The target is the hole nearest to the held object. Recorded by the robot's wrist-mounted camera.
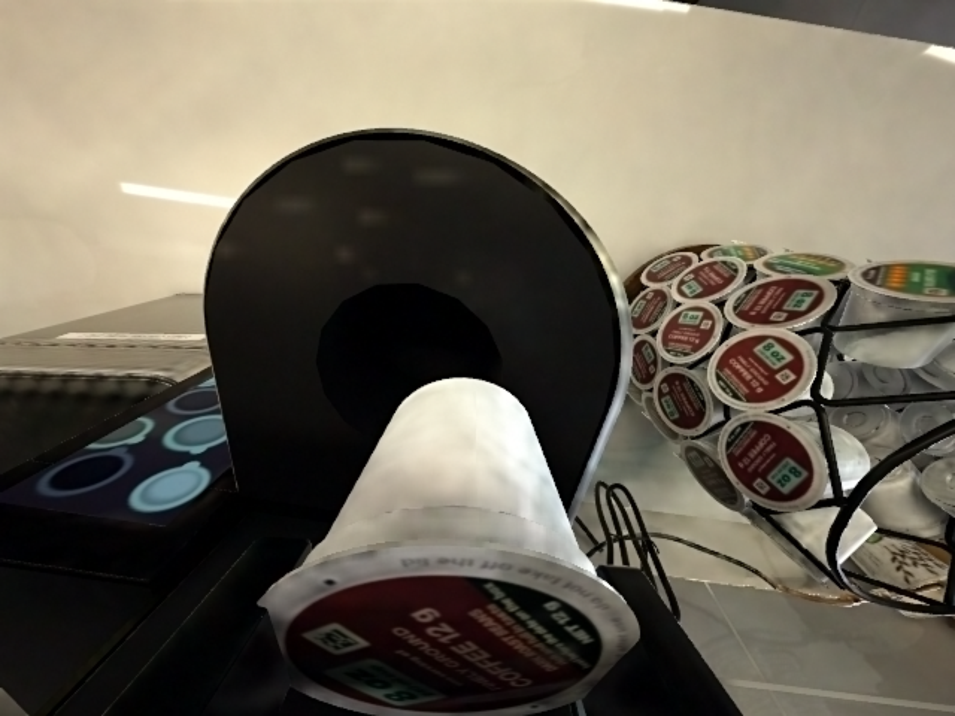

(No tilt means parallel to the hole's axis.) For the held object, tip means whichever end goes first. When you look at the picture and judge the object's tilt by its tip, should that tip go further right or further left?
The tip should go further right.
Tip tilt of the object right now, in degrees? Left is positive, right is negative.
+3.1°
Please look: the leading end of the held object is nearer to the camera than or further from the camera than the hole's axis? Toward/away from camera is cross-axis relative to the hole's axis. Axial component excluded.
further
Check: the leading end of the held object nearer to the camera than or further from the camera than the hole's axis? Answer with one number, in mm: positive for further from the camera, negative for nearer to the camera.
3
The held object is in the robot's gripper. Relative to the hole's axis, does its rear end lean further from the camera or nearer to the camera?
further
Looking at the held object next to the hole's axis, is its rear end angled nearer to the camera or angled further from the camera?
further
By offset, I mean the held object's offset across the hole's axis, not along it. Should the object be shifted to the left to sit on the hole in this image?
Yes
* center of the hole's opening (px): (410, 376)
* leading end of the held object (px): (461, 431)
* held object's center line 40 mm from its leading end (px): (448, 614)
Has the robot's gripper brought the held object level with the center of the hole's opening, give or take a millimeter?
no
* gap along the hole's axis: 14 mm
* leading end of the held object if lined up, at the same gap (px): (396, 402)
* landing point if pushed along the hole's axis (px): (465, 402)
